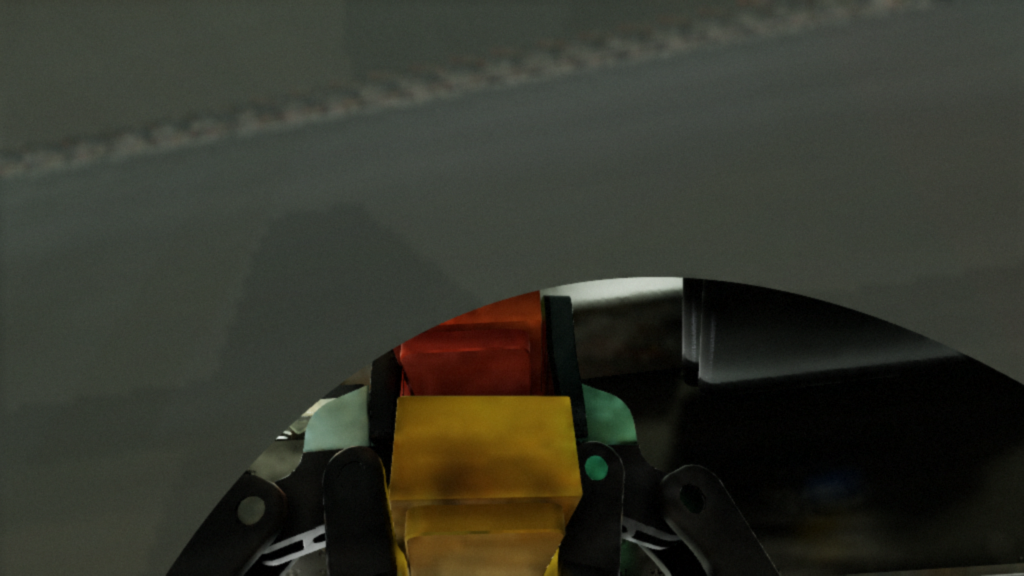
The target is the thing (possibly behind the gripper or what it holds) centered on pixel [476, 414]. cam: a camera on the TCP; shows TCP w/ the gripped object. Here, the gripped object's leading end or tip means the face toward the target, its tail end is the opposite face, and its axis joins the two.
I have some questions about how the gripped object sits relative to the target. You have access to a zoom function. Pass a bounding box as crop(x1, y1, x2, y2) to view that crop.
crop(340, 216, 700, 576)
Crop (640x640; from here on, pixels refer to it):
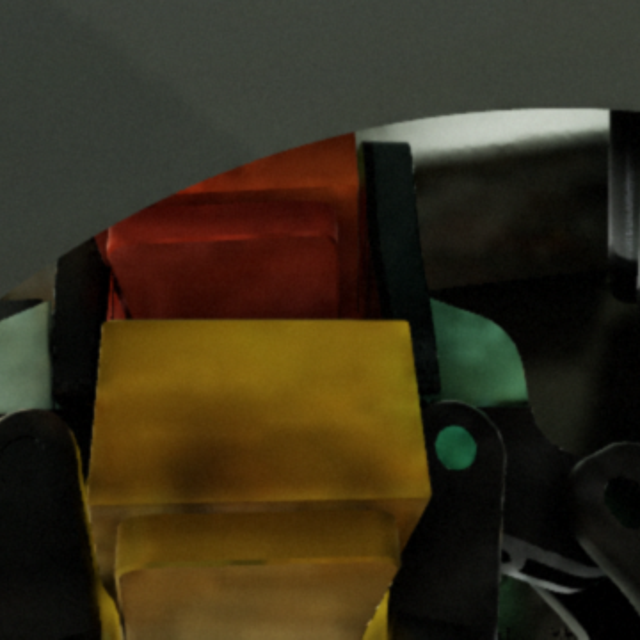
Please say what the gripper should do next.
Roll the gripped object 8 degrees anticlockwise, as seen from its tail end. Then guide it straight on.
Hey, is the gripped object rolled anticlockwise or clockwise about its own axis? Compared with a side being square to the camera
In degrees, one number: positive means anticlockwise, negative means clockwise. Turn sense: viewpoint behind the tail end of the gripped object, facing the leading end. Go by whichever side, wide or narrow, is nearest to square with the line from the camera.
-3
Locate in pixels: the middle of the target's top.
[243, 353]
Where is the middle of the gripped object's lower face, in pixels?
[242, 442]
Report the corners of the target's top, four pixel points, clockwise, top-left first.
[97, 243], [341, 231], [346, 431], [173, 439]
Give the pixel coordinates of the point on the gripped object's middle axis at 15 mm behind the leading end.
[244, 564]
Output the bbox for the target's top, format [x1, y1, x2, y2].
[97, 231, 346, 439]
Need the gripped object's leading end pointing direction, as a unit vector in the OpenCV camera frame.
[-0.06, -0.76, 0.64]
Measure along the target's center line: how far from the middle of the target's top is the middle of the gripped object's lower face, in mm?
12.1 mm
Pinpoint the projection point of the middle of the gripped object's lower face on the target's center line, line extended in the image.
[242, 441]
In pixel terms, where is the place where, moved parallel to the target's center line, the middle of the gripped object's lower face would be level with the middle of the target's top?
[243, 354]
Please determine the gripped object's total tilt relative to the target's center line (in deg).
2 degrees
